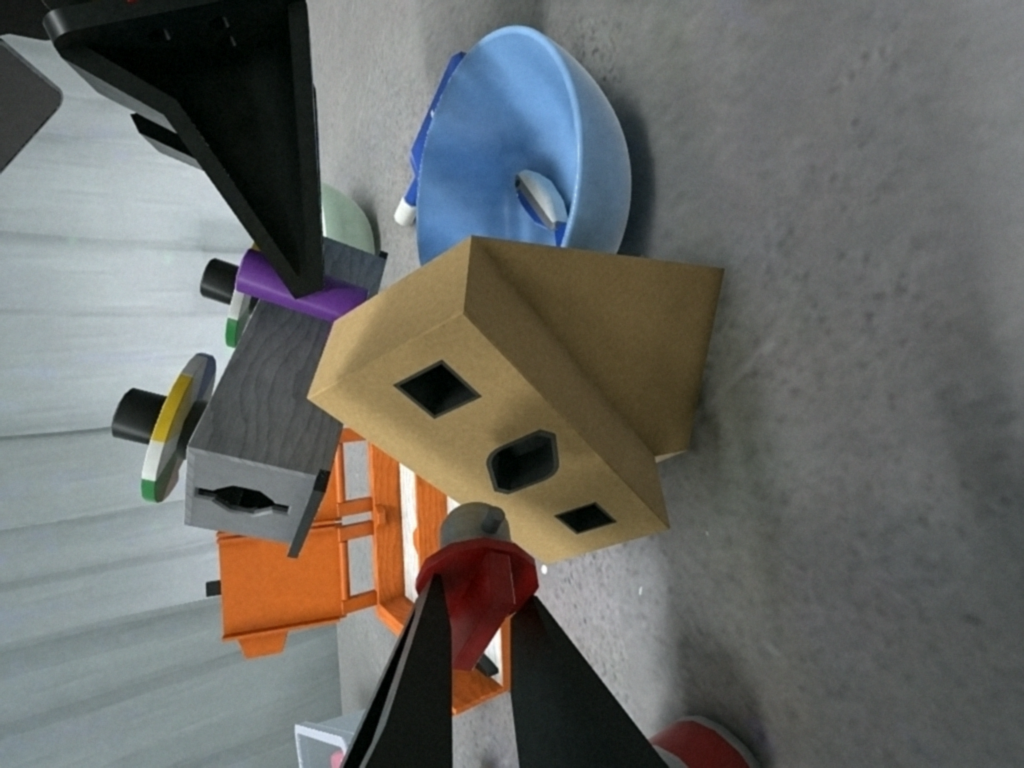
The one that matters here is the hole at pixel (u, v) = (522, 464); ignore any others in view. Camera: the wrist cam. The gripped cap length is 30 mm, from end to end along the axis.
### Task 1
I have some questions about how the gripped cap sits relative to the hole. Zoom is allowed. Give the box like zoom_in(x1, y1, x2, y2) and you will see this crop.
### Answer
zoom_in(240, 270, 710, 740)
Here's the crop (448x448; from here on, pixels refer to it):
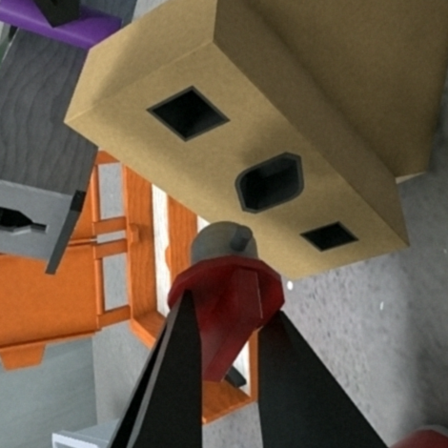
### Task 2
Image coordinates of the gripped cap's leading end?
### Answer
(223, 239)
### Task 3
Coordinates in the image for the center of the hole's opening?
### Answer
(269, 185)
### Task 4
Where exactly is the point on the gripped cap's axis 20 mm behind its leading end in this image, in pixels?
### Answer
(227, 307)
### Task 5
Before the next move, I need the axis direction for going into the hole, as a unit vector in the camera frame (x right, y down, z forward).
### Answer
[0.00, -0.73, 0.69]
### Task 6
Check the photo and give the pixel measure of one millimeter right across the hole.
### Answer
3.3
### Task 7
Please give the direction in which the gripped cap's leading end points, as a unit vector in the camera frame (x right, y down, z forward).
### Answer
[-0.11, -0.55, 0.83]
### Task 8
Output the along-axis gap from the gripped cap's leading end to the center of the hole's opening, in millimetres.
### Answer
22.5
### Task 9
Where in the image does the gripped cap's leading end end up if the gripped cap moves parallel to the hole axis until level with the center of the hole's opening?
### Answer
(227, 169)
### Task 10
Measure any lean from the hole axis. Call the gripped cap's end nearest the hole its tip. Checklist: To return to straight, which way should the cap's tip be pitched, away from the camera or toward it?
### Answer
The tip should be pitched 14° toward the camera.
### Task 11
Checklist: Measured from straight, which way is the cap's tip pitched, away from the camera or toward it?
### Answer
The tip is pitched 14° away from the camera.
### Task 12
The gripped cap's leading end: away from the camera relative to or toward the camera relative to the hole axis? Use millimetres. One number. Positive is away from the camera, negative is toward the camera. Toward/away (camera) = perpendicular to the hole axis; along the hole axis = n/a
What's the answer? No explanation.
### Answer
-7.7
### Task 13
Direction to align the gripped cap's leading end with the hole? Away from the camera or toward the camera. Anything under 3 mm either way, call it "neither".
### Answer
away
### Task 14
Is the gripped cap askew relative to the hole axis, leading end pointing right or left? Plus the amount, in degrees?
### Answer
6° left
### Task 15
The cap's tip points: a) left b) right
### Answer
a
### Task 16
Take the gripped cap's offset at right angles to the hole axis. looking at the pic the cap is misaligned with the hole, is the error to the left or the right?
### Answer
to the left
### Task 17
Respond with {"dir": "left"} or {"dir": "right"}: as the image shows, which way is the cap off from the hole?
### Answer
{"dir": "left"}
